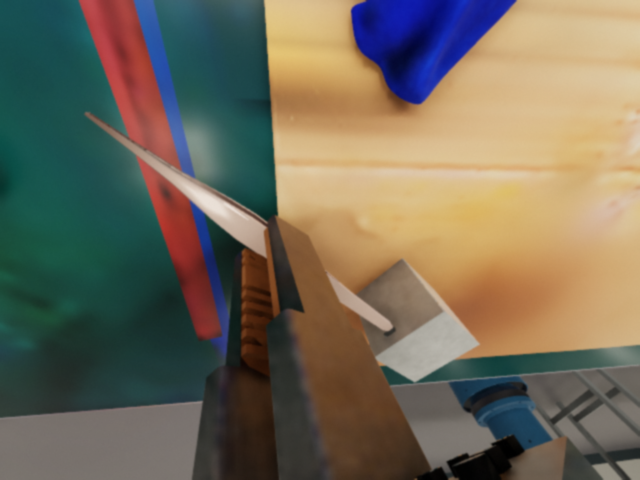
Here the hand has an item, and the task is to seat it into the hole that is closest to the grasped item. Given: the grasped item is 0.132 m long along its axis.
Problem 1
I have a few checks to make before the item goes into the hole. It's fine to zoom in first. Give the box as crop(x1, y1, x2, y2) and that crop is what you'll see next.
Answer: crop(320, 270, 420, 370)
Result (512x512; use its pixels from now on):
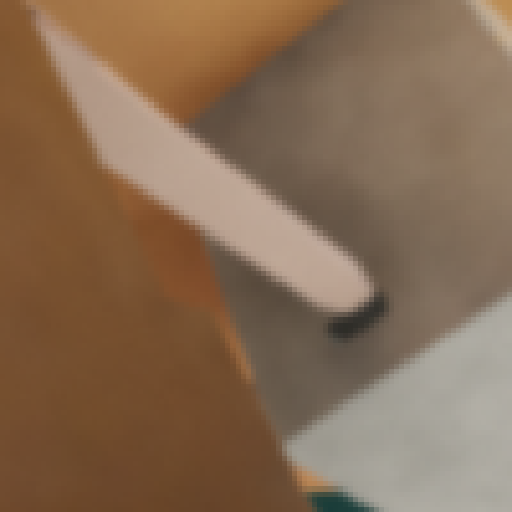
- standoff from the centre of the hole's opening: 1.4 mm
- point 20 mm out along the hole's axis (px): (227, 227)
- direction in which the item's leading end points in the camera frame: [0.73, 0.58, 0.36]
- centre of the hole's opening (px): (356, 318)
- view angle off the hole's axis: 39°
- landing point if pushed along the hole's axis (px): (364, 303)
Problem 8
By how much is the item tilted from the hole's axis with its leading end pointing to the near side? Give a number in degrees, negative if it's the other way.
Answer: 3
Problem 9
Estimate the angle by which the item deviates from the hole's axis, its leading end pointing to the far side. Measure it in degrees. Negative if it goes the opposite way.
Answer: -3
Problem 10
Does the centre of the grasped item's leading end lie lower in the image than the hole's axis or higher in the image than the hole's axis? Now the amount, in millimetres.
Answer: higher, 1.6 mm
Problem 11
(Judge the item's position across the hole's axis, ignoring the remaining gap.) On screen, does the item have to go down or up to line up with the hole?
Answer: Down
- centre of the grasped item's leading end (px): (356, 297)
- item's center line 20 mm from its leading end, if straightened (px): (226, 204)
